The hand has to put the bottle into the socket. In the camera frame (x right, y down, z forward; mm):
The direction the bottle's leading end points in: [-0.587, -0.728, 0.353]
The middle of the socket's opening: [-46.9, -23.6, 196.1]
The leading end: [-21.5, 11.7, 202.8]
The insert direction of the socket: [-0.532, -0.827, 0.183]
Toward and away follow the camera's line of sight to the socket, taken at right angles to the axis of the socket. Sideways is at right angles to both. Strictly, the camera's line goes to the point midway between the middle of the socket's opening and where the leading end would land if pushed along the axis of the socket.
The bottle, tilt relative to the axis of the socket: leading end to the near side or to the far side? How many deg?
11° to the far side

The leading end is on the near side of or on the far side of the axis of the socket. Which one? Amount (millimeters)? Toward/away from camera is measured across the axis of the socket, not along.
14 mm to the far side

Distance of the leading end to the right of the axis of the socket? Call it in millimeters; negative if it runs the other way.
4

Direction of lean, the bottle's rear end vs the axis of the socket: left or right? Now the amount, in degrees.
4° right
